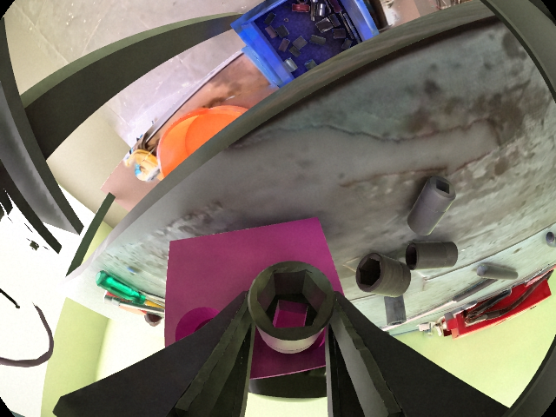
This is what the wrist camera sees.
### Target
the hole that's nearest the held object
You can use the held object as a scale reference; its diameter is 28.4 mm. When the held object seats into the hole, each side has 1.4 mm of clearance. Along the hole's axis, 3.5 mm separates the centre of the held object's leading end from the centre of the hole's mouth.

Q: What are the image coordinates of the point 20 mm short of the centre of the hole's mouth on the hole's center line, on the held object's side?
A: (300,312)
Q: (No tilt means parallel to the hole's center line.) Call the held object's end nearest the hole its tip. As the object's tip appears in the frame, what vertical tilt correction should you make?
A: Tip tilted up
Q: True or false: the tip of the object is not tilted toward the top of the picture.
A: True
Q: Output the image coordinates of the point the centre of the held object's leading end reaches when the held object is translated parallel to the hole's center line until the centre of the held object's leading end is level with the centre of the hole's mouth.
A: (289,325)
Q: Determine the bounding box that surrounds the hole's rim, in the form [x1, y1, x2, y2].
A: [265, 293, 330, 354]
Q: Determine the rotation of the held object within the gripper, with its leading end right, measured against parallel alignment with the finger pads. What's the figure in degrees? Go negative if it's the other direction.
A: -0.1
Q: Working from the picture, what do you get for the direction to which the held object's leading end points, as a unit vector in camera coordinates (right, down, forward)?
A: [0.03, 0.67, 0.74]
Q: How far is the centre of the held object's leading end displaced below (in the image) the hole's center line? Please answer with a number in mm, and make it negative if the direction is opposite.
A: 1
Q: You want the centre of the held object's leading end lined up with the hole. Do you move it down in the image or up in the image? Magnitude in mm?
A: 1 mm up
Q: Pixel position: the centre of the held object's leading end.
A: (289,324)
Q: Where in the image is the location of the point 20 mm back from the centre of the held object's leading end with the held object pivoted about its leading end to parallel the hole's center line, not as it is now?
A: (289,314)
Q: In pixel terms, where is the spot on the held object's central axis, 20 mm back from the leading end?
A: (290,312)
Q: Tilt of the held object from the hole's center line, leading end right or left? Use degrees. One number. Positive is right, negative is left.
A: -1.1
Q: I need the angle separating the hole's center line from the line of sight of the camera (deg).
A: 12.3
